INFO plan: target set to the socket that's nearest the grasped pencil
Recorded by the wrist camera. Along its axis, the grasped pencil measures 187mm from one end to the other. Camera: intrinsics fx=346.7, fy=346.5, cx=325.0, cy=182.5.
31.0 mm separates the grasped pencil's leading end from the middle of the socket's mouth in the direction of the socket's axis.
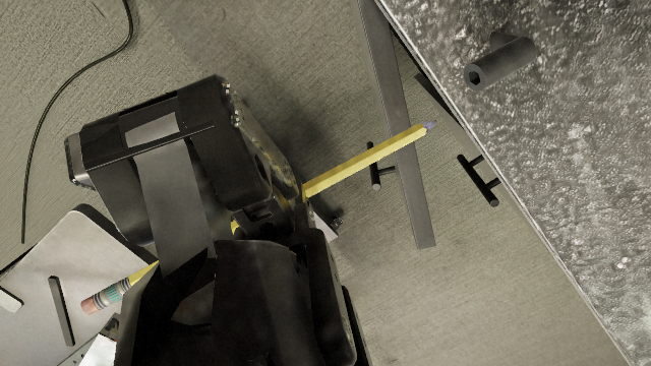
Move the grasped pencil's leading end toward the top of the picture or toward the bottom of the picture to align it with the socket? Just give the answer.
up

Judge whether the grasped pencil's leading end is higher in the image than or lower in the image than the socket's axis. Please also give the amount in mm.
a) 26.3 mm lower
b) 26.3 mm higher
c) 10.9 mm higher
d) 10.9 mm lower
d

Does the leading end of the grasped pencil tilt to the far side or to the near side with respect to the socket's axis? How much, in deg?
5° to the far side

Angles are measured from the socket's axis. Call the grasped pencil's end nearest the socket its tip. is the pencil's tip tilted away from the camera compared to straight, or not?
yes

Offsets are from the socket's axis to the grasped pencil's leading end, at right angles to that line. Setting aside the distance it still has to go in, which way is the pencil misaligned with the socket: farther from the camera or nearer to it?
Farther
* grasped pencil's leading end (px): (436, 121)
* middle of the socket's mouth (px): (474, 77)
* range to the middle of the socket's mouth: 21.9 cm
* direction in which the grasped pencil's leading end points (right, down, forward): [0.85, -0.45, 0.28]
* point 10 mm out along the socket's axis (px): (460, 85)
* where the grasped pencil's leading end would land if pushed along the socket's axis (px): (479, 97)
